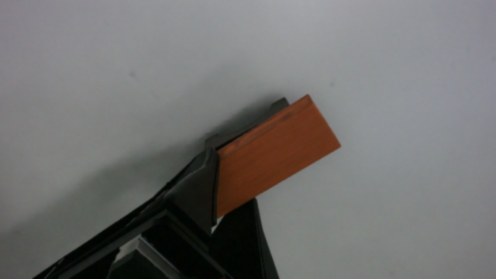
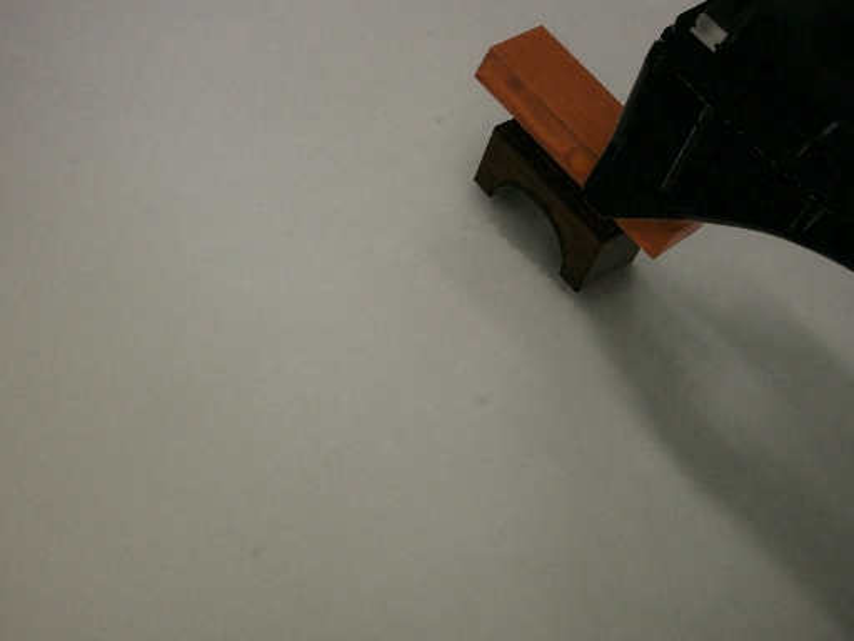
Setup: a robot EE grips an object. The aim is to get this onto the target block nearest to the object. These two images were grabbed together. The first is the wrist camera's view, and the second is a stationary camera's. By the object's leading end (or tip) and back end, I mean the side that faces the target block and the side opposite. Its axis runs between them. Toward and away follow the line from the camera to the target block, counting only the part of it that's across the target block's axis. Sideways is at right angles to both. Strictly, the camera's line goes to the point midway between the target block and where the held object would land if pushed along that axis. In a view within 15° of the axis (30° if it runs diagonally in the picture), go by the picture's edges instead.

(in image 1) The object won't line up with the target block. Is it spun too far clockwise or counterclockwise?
It's spun 6.1° too far counterclockwise.
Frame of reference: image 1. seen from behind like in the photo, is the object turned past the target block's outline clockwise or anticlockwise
anticlockwise
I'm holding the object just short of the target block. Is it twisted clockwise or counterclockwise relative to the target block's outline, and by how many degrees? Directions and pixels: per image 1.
Counterclockwise, 6.1 degrees.
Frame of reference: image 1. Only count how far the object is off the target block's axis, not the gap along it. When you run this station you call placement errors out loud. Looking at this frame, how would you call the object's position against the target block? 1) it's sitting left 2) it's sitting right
1
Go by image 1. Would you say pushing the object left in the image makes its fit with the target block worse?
Yes
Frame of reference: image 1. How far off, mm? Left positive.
3 mm
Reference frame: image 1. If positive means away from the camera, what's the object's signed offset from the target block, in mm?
-3 mm
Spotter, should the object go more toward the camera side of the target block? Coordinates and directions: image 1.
No
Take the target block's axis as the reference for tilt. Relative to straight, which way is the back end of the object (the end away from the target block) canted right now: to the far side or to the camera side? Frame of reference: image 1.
Far side
